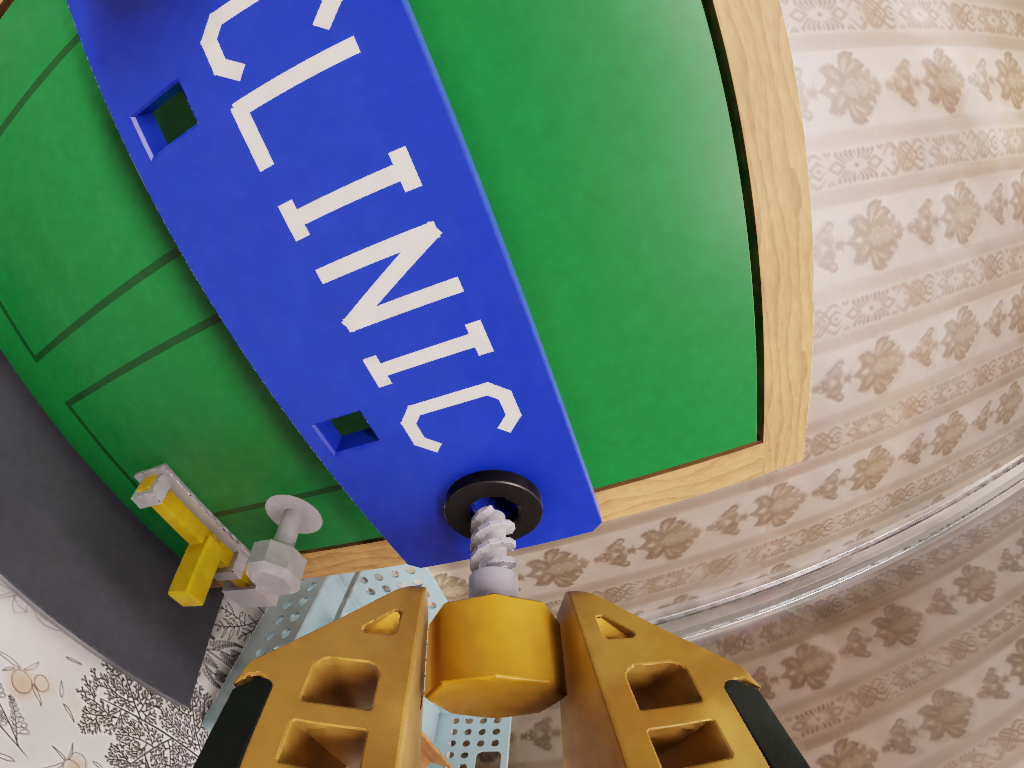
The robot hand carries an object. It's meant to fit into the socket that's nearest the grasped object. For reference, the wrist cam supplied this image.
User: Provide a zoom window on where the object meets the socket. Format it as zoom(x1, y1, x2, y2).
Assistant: zoom(350, 480, 590, 720)
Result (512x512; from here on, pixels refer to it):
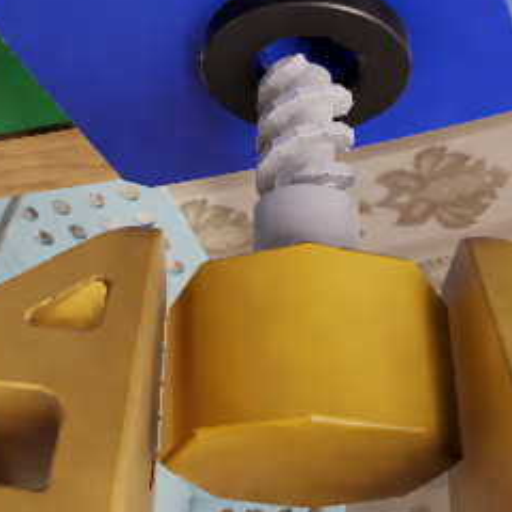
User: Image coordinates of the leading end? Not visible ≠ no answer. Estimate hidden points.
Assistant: (303, 77)
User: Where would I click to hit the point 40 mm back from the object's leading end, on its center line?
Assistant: (309, 420)
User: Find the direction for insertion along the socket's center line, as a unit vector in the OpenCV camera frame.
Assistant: [-0.03, -0.58, 0.81]
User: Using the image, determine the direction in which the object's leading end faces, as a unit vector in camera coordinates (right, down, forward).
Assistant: [-0.04, -0.58, 0.82]
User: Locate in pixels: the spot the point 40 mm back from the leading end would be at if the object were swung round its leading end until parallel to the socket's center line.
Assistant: (305, 421)
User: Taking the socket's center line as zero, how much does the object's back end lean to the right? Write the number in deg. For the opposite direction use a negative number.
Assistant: 1
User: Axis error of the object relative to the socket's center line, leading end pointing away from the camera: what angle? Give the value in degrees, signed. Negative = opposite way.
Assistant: 0
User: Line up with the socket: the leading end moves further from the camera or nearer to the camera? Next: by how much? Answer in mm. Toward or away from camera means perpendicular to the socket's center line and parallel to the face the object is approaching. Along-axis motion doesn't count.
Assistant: Further, 3 mm
